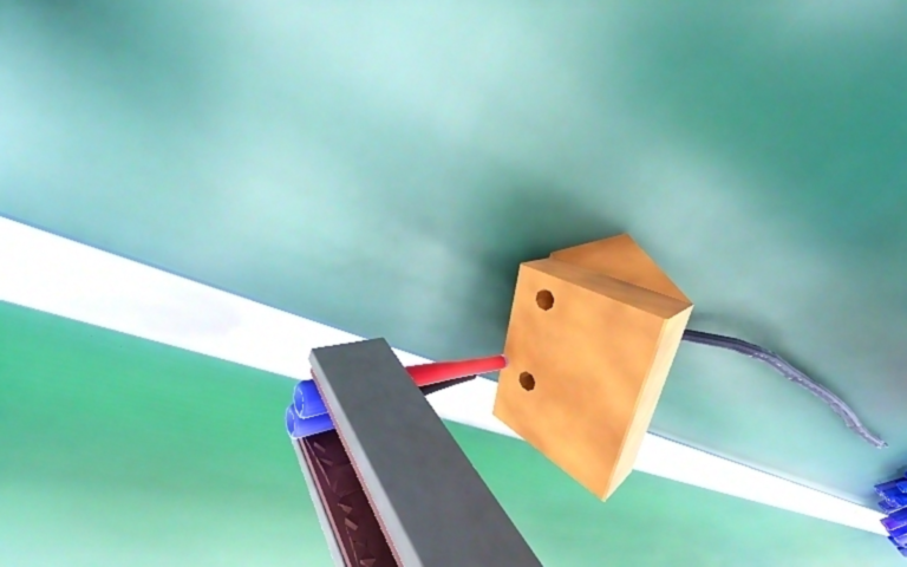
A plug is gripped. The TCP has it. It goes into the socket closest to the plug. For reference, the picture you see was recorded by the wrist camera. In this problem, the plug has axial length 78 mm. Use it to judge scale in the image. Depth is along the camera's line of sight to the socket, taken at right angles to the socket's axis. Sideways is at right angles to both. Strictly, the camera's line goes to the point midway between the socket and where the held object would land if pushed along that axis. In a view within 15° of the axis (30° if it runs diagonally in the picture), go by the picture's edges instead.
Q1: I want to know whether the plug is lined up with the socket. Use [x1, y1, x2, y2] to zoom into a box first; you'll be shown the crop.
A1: [410, 290, 540, 420]
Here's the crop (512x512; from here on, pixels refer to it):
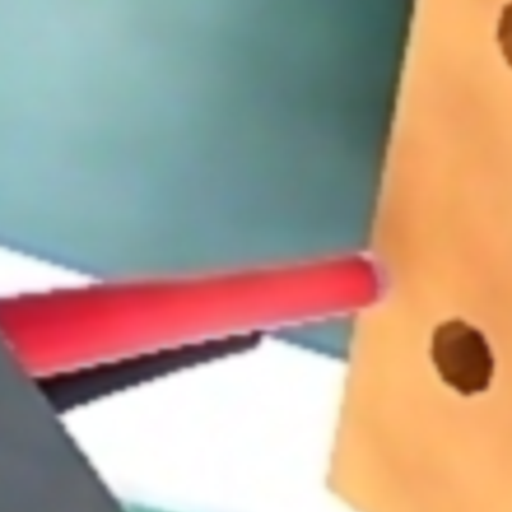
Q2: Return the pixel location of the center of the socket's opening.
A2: (461, 356)
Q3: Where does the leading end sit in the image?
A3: (379, 277)
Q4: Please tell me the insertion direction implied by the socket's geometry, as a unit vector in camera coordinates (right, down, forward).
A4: [0.74, -0.15, 0.65]
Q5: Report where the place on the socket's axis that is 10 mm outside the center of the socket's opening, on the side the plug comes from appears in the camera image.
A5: (393, 392)
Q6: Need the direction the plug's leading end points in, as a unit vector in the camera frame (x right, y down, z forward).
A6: [0.75, -0.01, 0.67]
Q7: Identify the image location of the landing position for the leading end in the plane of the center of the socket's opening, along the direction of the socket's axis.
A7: (390, 272)
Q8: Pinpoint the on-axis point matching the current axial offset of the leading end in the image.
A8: (451, 362)
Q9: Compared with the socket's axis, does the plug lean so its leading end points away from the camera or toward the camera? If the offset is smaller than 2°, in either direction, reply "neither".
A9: away
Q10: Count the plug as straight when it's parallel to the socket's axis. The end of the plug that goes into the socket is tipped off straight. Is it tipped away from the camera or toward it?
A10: away
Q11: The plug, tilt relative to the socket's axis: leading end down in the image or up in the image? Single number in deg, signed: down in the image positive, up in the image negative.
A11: 7
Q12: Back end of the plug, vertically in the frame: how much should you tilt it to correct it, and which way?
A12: 7°, down
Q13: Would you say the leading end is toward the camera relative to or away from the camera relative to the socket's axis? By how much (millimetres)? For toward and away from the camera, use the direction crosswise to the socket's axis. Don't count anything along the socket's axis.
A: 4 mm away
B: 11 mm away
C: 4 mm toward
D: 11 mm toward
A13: A
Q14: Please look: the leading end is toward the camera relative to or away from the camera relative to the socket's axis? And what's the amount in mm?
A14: away, 4 mm
